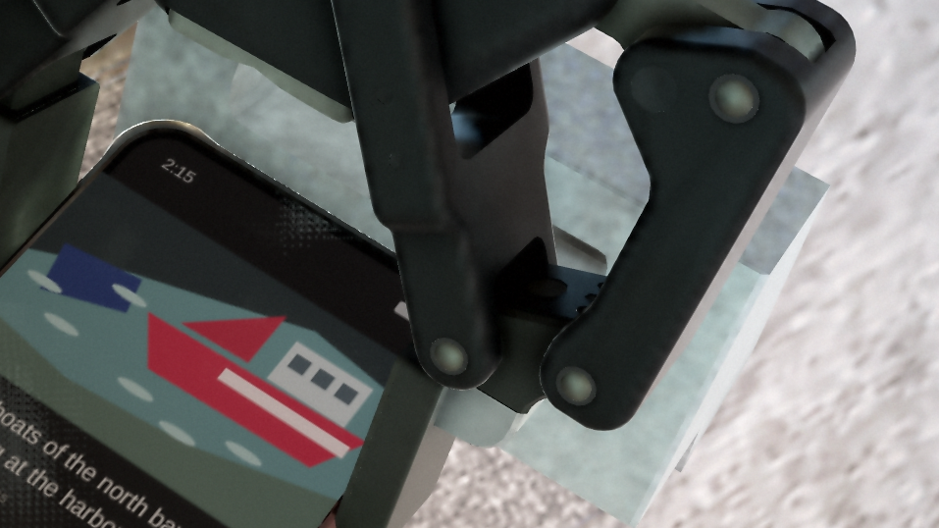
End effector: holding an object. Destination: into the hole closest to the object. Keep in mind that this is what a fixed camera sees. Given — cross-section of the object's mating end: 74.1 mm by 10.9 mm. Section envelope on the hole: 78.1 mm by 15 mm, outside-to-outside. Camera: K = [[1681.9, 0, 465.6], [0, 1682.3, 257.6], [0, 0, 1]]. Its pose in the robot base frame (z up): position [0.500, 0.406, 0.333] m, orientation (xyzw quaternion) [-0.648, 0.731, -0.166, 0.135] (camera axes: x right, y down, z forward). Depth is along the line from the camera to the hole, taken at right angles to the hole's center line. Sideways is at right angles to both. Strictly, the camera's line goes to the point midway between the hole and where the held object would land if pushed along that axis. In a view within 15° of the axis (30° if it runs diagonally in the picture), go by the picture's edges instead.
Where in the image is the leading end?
(323, 212)

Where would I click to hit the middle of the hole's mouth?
(410, 184)

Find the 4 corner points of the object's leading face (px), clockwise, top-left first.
(180, 109), (475, 289), (470, 317), (183, 141)

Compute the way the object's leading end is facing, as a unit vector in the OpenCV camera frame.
[0.54, -0.70, 0.47]

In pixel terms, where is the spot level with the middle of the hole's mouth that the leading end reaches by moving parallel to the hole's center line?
(371, 173)

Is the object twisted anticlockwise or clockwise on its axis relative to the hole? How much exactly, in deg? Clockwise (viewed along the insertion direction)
Clockwise, 1 deg

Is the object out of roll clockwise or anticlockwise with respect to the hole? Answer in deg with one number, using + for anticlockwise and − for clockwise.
-1

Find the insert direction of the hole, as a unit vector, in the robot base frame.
[0.66, -0.54, -0.52]

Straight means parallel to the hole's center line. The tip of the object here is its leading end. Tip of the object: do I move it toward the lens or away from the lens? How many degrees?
Away from the lens, 23°

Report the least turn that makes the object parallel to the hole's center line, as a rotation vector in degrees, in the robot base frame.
[16, 18, 1]

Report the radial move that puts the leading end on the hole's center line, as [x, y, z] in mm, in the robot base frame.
[-3.9, -6.7, 2.0]

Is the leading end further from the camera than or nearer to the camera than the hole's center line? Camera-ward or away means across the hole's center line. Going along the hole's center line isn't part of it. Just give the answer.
Further

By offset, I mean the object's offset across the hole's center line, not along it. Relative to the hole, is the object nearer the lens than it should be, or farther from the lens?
Farther

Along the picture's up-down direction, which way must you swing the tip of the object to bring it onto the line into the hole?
Downward

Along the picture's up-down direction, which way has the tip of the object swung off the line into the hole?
Upward
